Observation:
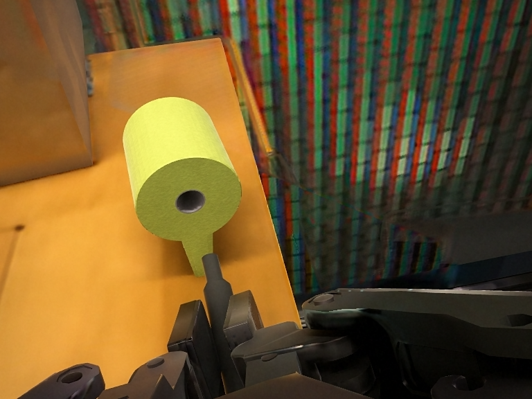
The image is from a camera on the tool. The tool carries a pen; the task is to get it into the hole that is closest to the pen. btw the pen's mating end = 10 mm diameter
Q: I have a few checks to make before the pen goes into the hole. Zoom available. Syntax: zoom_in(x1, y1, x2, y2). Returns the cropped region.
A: zoom_in(100, 140, 320, 360)
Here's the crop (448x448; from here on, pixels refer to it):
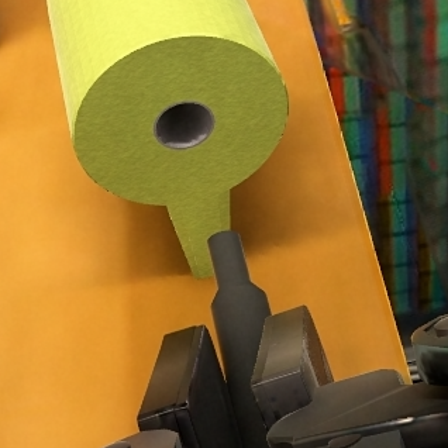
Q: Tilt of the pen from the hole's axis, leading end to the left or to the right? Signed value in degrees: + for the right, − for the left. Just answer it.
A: 4
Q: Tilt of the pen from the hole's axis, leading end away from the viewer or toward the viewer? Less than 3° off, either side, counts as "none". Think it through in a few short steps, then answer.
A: Leading end at (223, 239)
20 mm back along its center line: (247, 339)
If it were straight, that would be at (250, 324)
The difference has a component of 15.1 px away from the viewer
At about 3.69 px/mm, that's 15.1 / 3.69 = 4.1 mm
Its rear end leans asin(4.1 / 20) = 12° that way, so its leading end points toward the viewer
Final answer: toward
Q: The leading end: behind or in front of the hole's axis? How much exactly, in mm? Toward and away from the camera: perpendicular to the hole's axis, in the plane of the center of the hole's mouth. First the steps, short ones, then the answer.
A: Leading end at (223, 239), hole at (184, 125)
Gap along the axis ≈ 30.5 mm
Pushed straight in, it lands at (189, 134)
Its miss has a component of 9.6 px away from the viewer
Scale that way ≈ 3.76 px/mm
Offset = 9.6 / 3.76 = 2.6 mm
Final answer: 2.6 mm behind
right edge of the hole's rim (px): (211, 117)
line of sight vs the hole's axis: 40°
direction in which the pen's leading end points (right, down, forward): [-0.27, -0.77, 0.58]
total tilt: 12°
